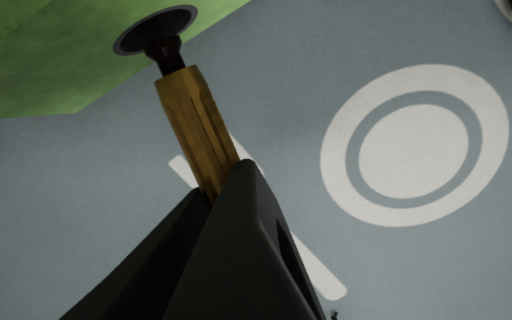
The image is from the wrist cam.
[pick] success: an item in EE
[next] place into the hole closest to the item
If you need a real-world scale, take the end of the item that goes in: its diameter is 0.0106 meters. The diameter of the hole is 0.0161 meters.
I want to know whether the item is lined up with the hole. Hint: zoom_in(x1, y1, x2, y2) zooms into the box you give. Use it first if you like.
zoom_in(30, 0, 260, 230)
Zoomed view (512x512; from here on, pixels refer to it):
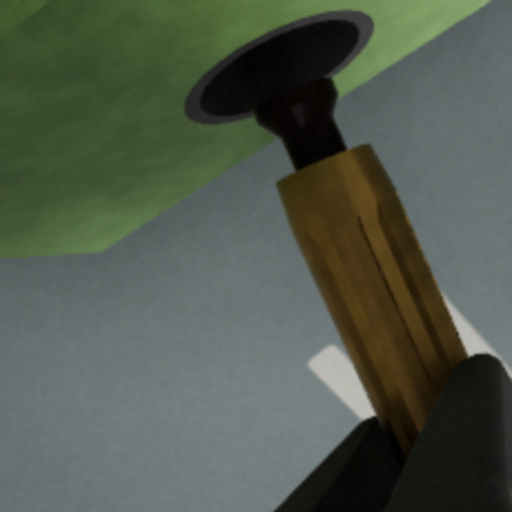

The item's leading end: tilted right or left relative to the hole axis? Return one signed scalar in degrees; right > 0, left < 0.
4

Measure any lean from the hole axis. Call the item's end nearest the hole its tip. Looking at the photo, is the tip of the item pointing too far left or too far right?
It's pointing too far right.

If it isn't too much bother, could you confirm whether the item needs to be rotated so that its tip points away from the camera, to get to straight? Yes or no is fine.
Yes

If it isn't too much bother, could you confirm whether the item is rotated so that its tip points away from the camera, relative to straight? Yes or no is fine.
No

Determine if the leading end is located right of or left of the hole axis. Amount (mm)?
0 mm

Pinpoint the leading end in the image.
[290, 91]

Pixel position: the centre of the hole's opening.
[281, 70]

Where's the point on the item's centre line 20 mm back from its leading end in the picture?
[380, 291]

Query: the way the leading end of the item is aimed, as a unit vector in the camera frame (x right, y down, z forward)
[-0.39, -0.90, -0.19]

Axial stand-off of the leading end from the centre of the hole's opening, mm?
2 mm

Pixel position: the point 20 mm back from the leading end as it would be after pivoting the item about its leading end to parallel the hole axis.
[394, 284]

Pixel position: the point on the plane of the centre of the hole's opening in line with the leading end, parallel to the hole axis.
[279, 70]

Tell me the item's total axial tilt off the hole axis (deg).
10
